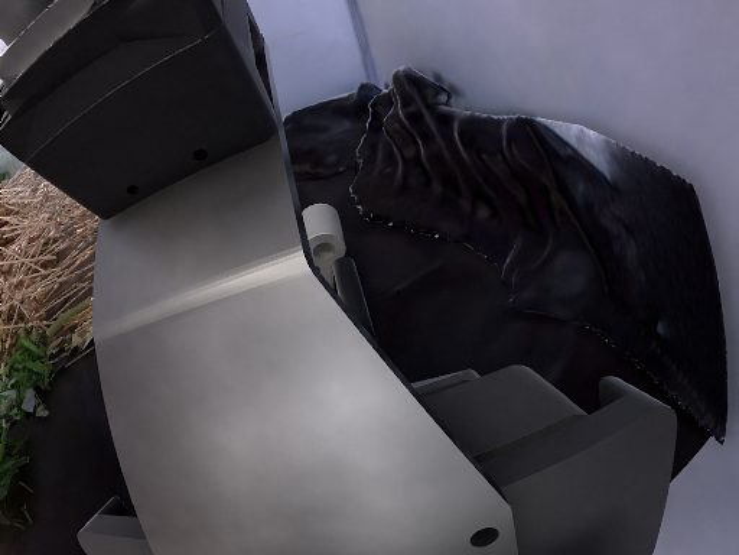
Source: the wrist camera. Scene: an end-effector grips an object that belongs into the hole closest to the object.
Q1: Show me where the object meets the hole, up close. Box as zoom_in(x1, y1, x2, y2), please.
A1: zoom_in(270, 190, 420, 340)
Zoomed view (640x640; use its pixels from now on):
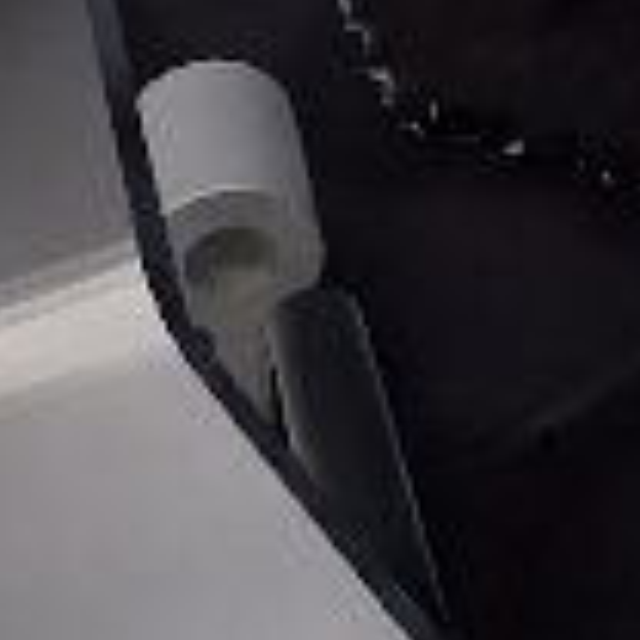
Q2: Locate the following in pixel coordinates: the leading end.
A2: (313, 321)
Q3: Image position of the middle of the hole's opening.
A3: (231, 263)
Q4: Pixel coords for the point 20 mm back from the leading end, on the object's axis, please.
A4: (340, 433)
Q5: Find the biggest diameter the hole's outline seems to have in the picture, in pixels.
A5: 96 px
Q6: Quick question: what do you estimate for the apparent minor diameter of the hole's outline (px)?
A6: 72 px
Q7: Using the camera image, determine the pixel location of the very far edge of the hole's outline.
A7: (239, 298)
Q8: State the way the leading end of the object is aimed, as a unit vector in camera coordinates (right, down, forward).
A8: [-0.22, -0.70, 0.68]
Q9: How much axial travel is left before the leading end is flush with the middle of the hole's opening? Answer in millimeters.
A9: 13 mm
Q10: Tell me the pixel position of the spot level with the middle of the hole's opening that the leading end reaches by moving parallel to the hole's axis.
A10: (299, 255)
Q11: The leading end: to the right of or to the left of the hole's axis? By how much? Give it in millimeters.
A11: Right, 9 mm
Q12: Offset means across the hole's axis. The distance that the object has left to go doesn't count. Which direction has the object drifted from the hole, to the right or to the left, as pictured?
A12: It has drifted to the right.
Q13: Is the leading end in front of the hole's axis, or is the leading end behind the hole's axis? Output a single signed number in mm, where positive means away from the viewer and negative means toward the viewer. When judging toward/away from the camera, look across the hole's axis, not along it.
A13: +1
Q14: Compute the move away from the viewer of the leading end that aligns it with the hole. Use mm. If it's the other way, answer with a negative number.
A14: -1
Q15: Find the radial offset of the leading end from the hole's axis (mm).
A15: 9 mm
